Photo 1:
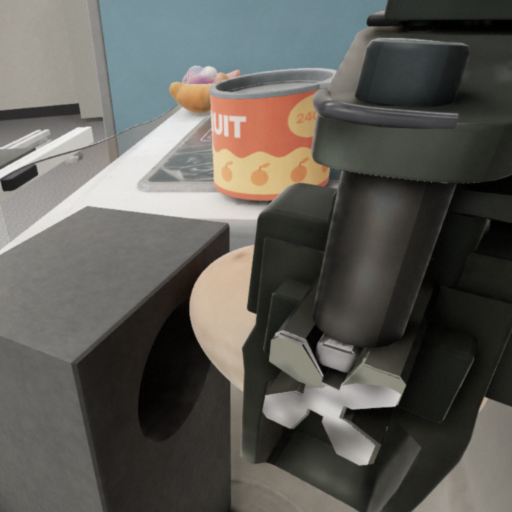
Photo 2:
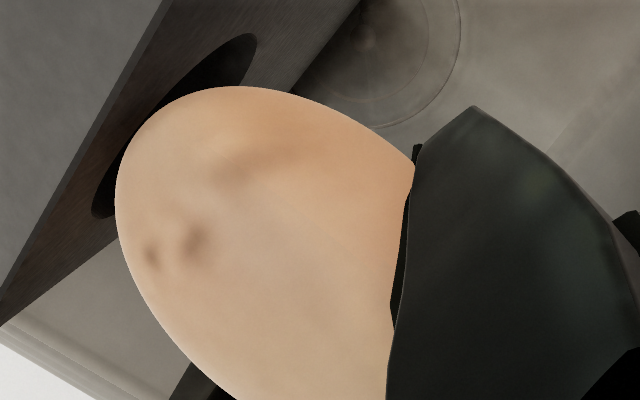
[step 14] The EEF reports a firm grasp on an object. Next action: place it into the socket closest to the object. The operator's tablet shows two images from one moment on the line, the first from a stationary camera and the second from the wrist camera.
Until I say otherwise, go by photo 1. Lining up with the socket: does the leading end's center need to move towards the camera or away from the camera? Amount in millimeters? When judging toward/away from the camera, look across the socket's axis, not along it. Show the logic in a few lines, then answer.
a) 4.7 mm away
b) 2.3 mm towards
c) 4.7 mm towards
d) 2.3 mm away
Photo 1: leading end at [198, 287], socket at [180, 368]
Photo 2: leading end at [144, 124], socket at [179, 129]
Let g be the gap along the axis, d the offset away from photo 1's camera, and s the offset downward in photo 1
s ≈ -19.7 mm
In photo 1 it looks -1.6 mm out along the axis: 0.92 g + 0.39 d + 0.04 s = -1.6
In photo 2 it looks 2.1 mm across the axis (down is positive): -0.99 d + 0.13 s = 2.1
Solving: g = 1.1 mm, d = -4.7 mm
Final answer: a

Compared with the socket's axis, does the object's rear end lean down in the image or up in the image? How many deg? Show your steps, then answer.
Leading end at [198, 287]
10 mm back along its center line: [237, 302]
If it were straight, that would be at [239, 296]
The difference has a component of 6.3 px down in the image
At about 4.48 px/mm, that's 6.3 / 4.48 = 1.4 mm
Its rear end leans asin(1.4 / 10) = 8° that way, so its leading end points up in the image
Final answer: down, 8°

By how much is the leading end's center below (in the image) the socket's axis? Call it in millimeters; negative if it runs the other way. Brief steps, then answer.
Leading end at [198, 287], socket at [180, 368]
Gap along the axis ≈ 1.1 mm
Pushed straight in, it lands at [194, 287]
Its miss has a component of 82.3 px up in the image
Scale that way ≈ 4.18 px/mm
Offset = 82.3 / 4.18 = 19.7 mm
Final answer: -19.7
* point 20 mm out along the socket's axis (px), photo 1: [262, 396]
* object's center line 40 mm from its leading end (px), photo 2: [384, 330]
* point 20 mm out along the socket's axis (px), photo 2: [276, 213]
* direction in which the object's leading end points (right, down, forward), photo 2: [-0.72, -0.65, -0.23]
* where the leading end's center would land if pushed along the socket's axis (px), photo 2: [137, 118]

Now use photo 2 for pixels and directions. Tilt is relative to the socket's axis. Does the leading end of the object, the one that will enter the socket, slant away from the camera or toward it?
toward

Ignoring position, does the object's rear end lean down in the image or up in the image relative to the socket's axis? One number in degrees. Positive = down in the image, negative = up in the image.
0
